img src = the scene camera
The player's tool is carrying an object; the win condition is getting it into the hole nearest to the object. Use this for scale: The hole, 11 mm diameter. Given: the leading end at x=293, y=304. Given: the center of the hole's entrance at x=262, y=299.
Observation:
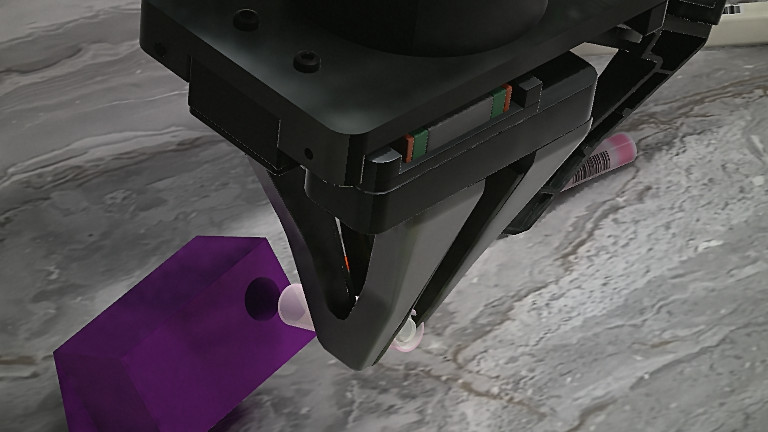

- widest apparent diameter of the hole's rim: 45 px
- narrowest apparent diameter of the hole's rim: 36 px
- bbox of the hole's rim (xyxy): [244, 276, 280, 321]
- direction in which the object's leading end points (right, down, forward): [-0.67, -0.12, 0.73]
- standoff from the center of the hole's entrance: 8.5 mm
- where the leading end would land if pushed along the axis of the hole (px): x=272, y=302
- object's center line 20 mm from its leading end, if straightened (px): x=345, y=307

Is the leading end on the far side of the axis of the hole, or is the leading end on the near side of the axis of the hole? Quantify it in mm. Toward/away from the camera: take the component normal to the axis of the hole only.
3.2 mm to the far side

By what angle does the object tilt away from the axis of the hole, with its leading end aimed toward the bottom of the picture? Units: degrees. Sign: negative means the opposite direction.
-6

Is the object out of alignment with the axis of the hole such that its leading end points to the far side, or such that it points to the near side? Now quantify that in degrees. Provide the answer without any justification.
4° to the near side

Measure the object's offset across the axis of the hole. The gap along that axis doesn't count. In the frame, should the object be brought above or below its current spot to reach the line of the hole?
Above

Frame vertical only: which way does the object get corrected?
Toward the top
